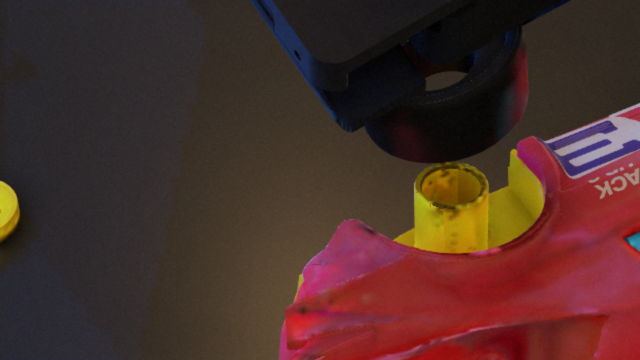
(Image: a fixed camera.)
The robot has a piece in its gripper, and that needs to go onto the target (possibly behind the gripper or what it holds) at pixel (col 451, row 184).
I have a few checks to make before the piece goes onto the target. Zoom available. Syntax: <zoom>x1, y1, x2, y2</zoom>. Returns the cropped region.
<zoom>300, 20, 530, 250</zoom>
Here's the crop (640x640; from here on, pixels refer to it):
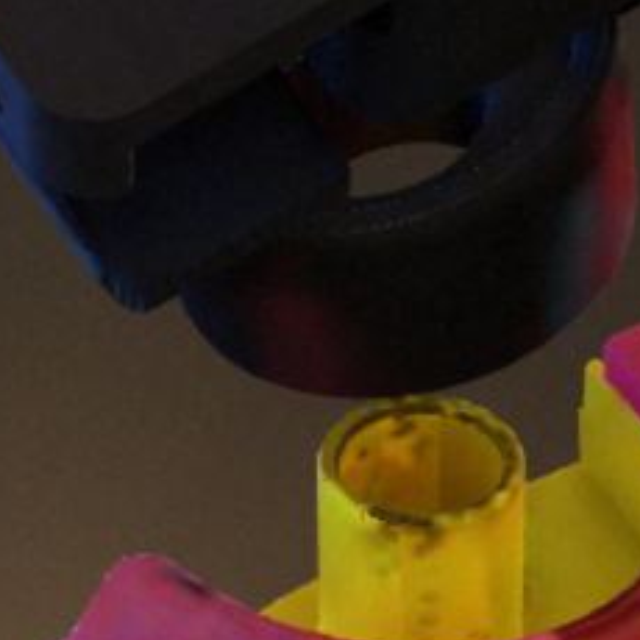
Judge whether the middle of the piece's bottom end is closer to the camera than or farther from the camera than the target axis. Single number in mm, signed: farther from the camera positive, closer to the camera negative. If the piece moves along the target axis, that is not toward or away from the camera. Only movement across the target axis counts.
2.8
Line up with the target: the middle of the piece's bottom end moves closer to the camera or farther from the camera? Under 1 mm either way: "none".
Closer
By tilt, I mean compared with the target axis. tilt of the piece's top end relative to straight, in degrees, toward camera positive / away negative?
+8°
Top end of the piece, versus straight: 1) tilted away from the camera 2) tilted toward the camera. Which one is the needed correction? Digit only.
1
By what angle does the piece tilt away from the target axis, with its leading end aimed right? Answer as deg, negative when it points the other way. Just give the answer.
10
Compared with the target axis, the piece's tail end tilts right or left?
Left
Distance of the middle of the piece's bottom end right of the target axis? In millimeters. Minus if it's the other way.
-1.7
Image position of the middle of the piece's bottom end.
(403, 226)
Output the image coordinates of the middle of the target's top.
(420, 458)
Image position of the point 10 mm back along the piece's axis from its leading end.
(384, 152)
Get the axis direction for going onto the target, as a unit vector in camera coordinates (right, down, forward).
[0.05, 0.76, 0.65]
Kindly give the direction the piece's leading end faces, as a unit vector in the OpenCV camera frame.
[0.23, 0.66, 0.72]
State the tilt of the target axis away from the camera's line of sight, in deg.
50
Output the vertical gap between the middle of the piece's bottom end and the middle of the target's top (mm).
26.2
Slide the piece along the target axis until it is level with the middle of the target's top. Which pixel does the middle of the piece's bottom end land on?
(403, 439)
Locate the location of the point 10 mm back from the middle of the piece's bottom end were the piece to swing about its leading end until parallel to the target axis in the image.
(403, 141)
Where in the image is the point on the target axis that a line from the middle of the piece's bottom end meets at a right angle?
(421, 245)
